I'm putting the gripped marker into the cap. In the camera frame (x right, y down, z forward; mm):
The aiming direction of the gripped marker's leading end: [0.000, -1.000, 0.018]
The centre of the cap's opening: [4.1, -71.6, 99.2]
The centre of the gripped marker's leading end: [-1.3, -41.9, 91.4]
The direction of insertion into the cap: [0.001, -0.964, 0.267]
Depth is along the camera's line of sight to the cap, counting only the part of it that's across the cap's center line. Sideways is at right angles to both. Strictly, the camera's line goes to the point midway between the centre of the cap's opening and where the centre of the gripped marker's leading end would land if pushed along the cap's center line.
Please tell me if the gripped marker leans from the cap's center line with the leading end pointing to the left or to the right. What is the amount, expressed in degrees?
0°
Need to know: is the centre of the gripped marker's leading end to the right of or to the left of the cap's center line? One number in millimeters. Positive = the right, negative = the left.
-5.3
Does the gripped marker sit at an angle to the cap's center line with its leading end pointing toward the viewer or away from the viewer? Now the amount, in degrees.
14° toward
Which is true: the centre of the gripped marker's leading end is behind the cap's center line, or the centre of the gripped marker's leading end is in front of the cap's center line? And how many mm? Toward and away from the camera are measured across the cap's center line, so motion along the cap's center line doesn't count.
0.3 mm behind
